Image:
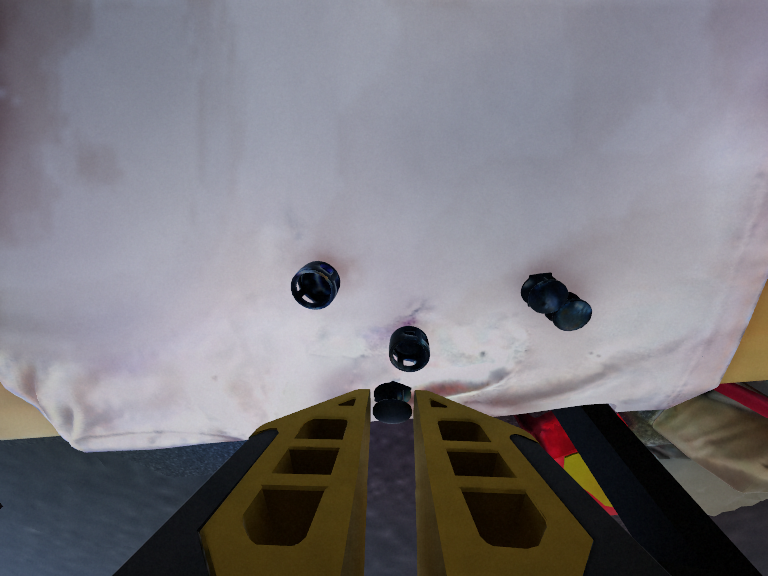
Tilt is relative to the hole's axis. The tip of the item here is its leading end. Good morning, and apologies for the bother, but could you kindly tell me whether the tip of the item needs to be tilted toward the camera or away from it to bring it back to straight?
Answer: Away
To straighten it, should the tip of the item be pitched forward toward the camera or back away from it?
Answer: The tip should be pitched back away from the camera.
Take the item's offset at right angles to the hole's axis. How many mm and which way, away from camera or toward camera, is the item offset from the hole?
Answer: 4.9 mm away from the camera.
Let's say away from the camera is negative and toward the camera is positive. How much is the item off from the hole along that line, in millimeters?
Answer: -4.9 mm
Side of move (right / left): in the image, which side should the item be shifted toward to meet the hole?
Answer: Right
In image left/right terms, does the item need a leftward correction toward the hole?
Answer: No
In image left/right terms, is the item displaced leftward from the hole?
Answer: Yes
